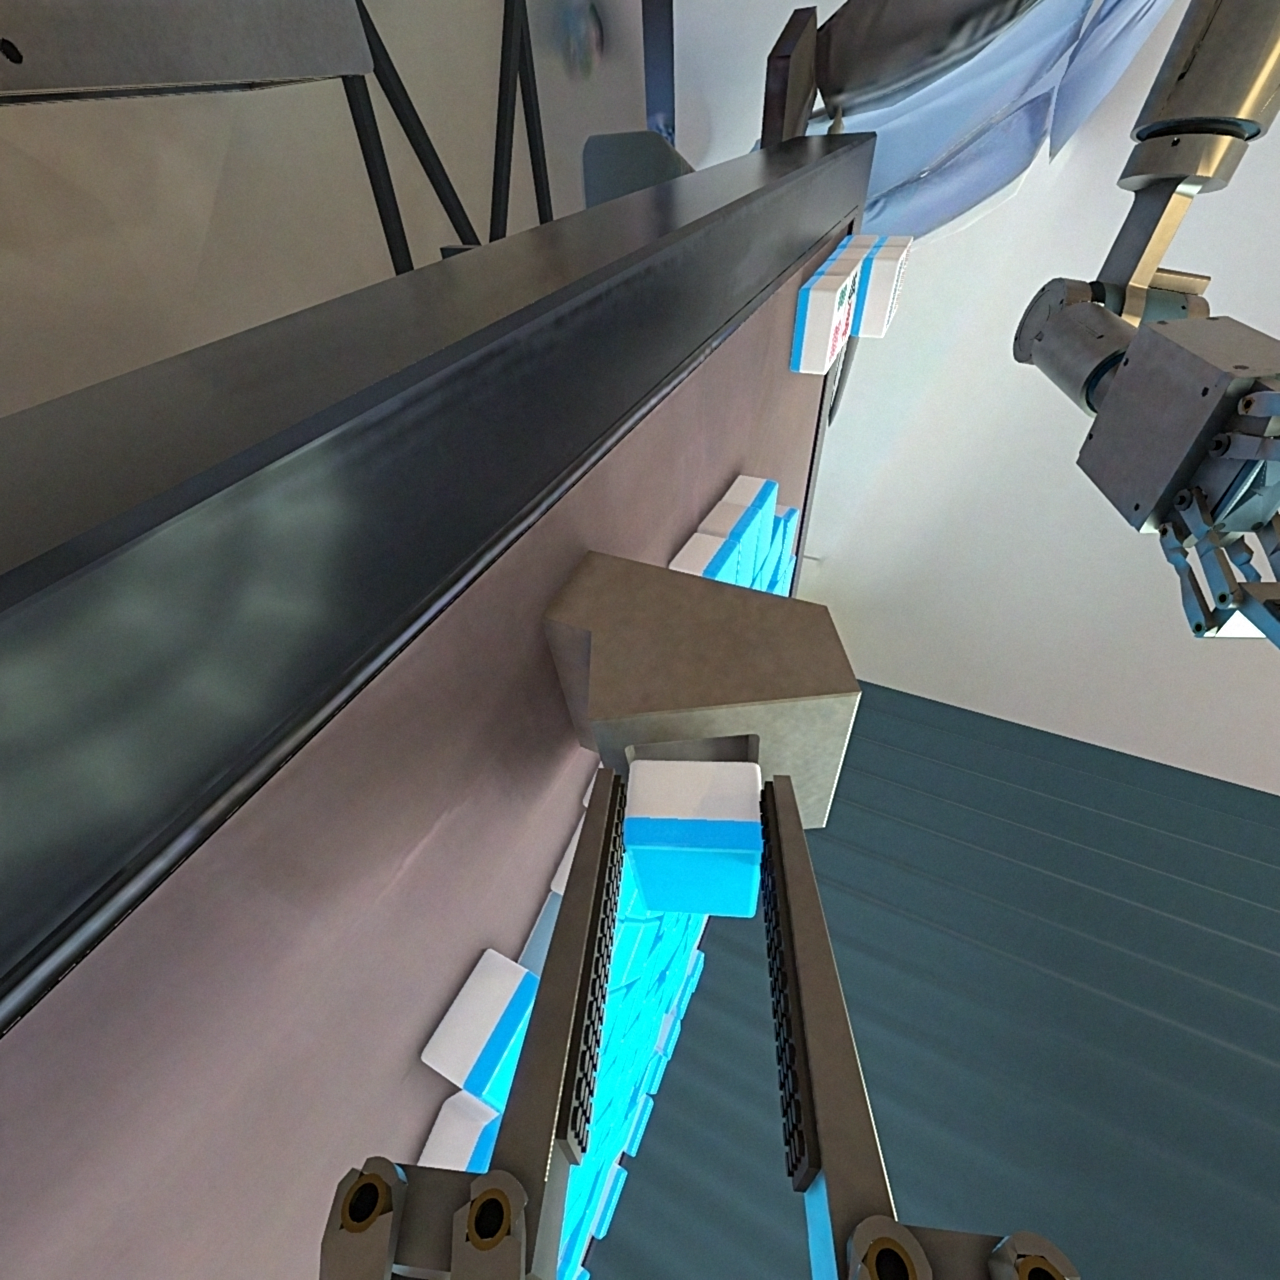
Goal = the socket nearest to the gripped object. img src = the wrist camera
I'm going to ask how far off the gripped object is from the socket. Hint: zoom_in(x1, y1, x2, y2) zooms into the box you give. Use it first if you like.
zoom_in(560, 640, 850, 930)
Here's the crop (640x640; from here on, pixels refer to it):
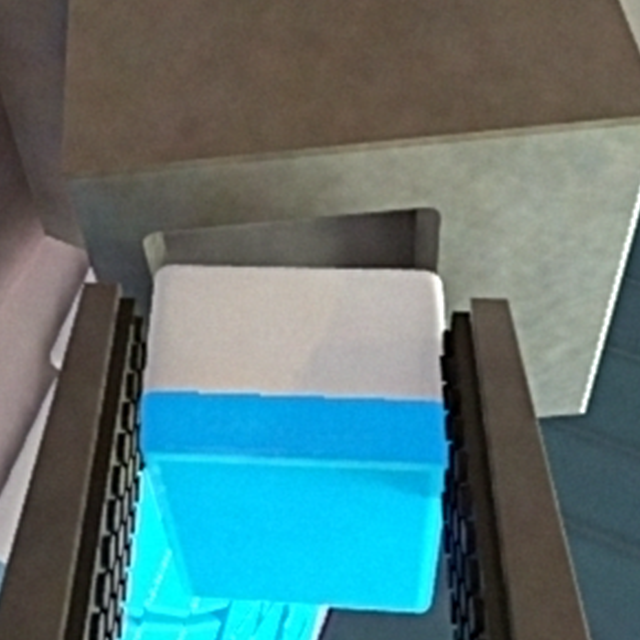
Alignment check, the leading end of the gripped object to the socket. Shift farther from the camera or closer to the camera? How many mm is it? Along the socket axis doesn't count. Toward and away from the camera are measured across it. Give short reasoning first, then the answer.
Leading end at (301, 361), socket at (299, 324)
Gap along the axis ≈ 2.8 mm
Pushed straight in, it lands at (299, 343)
Its miss has a component of 19.6 px farther from the camera
Scale that way ≈ 3.46 px/mm
Offset = 19.6 / 3.46 = 5.7 mm
=> 5.7 mm closer
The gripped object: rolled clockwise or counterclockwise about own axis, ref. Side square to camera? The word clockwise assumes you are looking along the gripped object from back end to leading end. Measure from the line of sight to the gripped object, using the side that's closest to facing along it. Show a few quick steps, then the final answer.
Across its leading end, its midline runs from (174, 357) to (432, 366)
Square to the camera, that would run from (174, 355) to (431, 368)
So it's rolled about 2° counterclockwise
=> Counterclockwise
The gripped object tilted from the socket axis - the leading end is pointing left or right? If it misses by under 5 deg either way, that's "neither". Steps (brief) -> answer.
Leading end at (301, 361)
20 mm back along its center line: (299, 502)
If it were straight, that would be at (317, 502)
The difference has a component of 18.0 px left
At about 7.63 px/mm, that's 18.0 / 7.63 = 2.4 mm
Its back end leans asin(2.4 / 20) = 7° that way, so its leading end points right
=> Right
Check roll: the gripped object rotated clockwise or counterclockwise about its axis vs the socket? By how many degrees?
1 deg clockwise
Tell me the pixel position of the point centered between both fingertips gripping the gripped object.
(291, 359)
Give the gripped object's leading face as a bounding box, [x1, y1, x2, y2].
[154, 261, 441, 445]
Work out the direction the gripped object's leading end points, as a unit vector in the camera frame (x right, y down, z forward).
[0.09, -0.72, 0.69]
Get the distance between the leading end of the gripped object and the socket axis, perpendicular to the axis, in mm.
5.7
